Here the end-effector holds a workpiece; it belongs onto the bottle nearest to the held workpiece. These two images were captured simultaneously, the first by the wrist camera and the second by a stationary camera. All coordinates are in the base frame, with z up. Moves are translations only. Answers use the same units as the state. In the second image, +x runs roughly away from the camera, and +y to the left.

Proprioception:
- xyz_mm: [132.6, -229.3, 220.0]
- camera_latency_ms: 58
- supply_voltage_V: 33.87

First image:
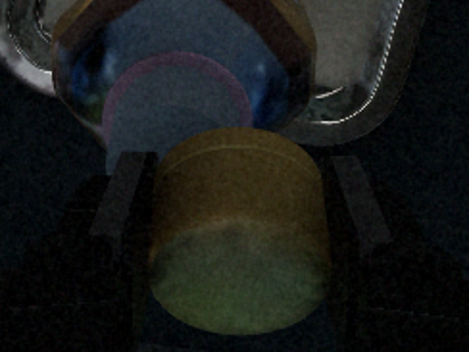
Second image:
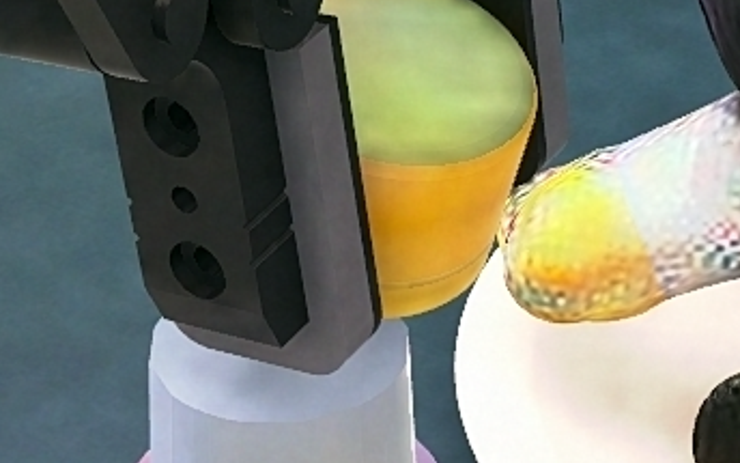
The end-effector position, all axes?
[132.6, -229.3, 220.0]
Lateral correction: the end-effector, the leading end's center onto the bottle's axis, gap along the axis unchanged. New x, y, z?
[121.0, -223.6, 220.0]
